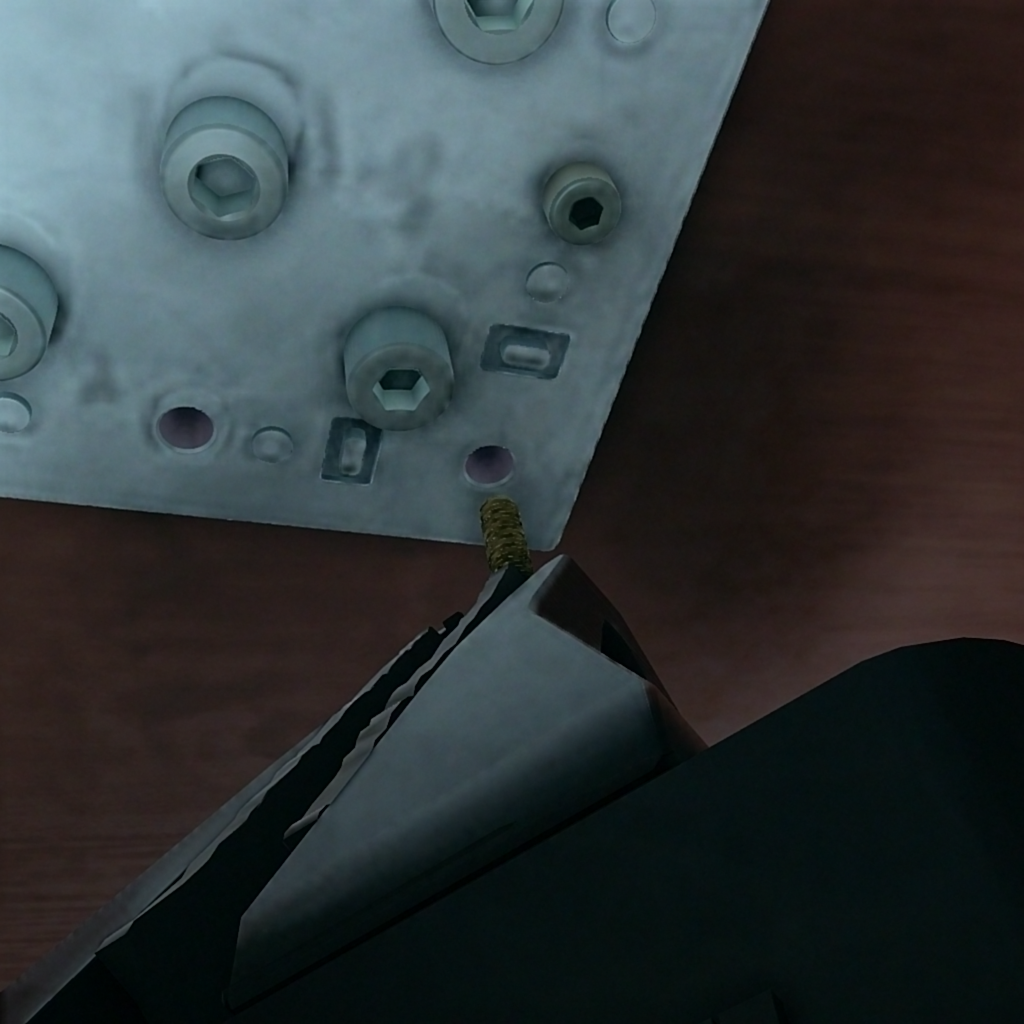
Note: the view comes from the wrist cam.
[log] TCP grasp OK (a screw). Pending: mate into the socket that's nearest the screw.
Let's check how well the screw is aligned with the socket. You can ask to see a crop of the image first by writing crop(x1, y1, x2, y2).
crop(280, 340, 580, 640)
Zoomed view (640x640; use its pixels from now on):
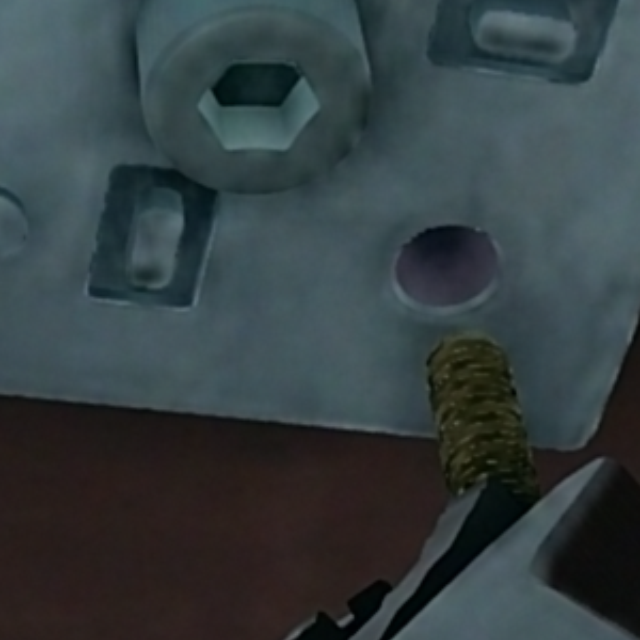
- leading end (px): [464, 354]
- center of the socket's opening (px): [447, 269]
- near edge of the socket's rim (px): [438, 229]
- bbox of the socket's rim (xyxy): [395, 228, 498, 310]
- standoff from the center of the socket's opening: 12.7 mm
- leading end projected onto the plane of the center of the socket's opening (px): [434, 221]
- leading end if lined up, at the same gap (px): [478, 403]
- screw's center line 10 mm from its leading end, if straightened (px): [491, 471]
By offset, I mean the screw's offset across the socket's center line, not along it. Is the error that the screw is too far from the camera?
No
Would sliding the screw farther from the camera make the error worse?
No
